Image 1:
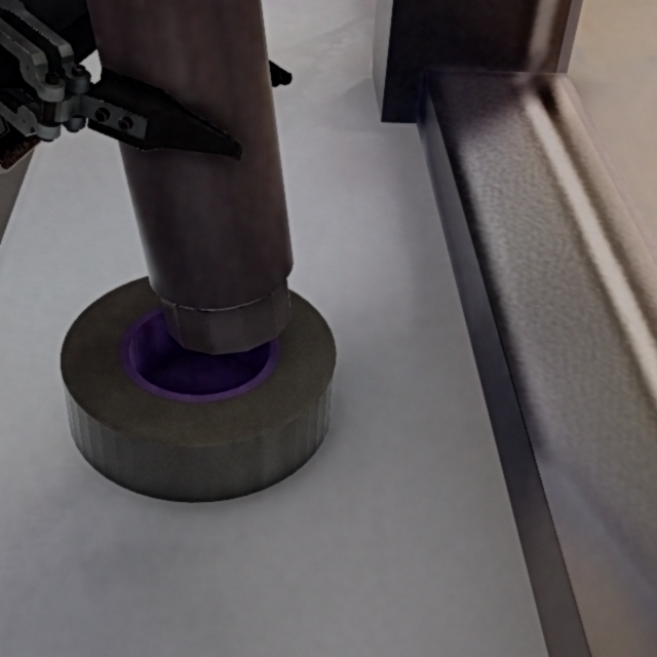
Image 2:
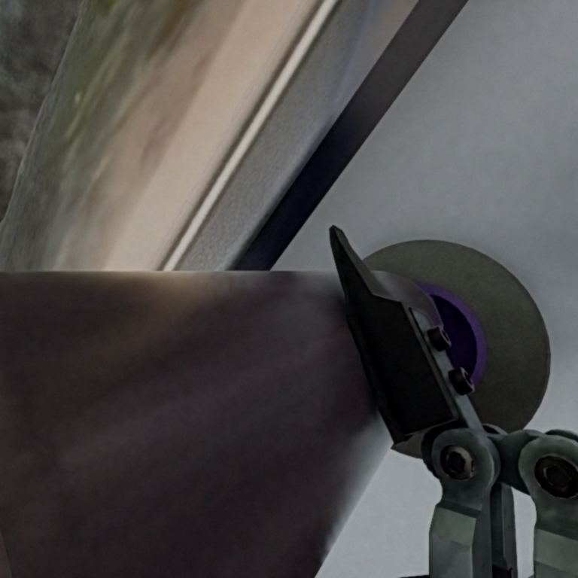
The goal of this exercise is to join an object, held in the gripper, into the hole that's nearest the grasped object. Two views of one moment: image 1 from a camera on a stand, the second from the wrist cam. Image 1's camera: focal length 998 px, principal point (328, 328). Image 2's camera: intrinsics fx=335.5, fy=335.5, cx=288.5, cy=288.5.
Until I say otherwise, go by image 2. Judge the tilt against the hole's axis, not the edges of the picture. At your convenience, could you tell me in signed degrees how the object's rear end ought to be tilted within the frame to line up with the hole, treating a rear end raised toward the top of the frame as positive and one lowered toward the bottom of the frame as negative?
+8.2°
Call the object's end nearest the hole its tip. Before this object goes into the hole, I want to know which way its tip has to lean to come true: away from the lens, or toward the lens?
Toward the lens
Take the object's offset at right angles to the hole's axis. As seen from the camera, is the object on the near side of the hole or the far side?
far
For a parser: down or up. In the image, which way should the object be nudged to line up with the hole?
down
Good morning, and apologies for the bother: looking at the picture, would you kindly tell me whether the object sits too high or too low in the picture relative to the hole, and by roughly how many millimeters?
Too high, by 13.5 mm
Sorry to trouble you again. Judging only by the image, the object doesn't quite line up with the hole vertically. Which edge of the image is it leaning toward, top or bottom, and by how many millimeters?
Top, 13.5 mm
